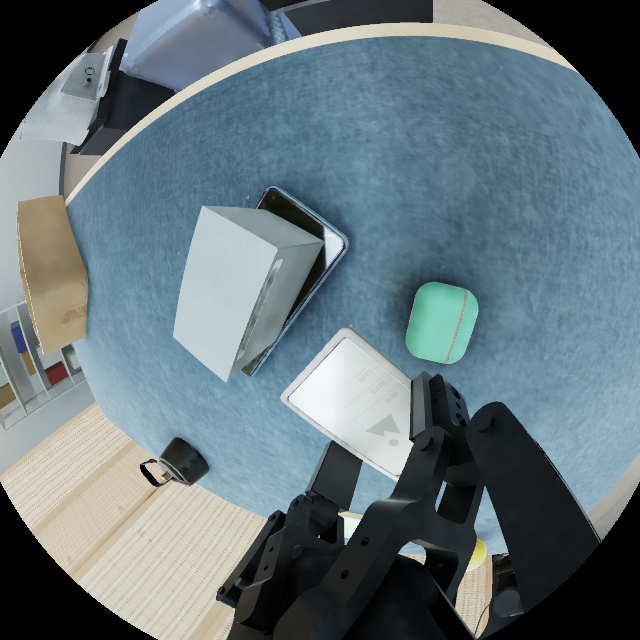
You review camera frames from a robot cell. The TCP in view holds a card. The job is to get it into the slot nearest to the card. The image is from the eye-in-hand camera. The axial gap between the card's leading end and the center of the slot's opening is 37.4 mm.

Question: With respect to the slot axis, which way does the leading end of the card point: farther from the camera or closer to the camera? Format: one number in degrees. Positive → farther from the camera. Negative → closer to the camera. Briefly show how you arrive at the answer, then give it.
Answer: Leading end at (307, 365)
50 mm back along its center line: (387, 427)
If it were straight, that would be at (396, 422)
The difference has a component of 3.7 px farther from the camera
At about 0.73 px/mm, that's 3.7 / 0.73 = 5.1 mm
Its rear end leans asin(5.1 / 50) = 6° that way, so its leading end points closer to the camera
Final answer: -6
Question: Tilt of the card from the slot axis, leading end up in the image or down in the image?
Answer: Up
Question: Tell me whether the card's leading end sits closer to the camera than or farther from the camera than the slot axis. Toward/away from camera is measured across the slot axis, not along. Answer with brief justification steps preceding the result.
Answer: Leading end at (307, 365), slot at (256, 315)
Gap along the axis ≈ 37.4 mm
Pushed straight in, it lands at (243, 320)
Its miss has a component of 7.2 px closer to the camera
Scale that way ≈ 0.67 px/mm
Offset = 7.2 / 0.67 = 10.7 mm
Final answer: Closer
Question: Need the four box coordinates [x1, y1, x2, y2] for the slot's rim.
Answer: [238, 267, 279, 355]
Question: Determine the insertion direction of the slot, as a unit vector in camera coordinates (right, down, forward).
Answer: [-0.83, -0.55, 0.11]
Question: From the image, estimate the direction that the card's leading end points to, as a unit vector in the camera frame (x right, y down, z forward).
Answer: [-0.77, -0.64, 0.02]
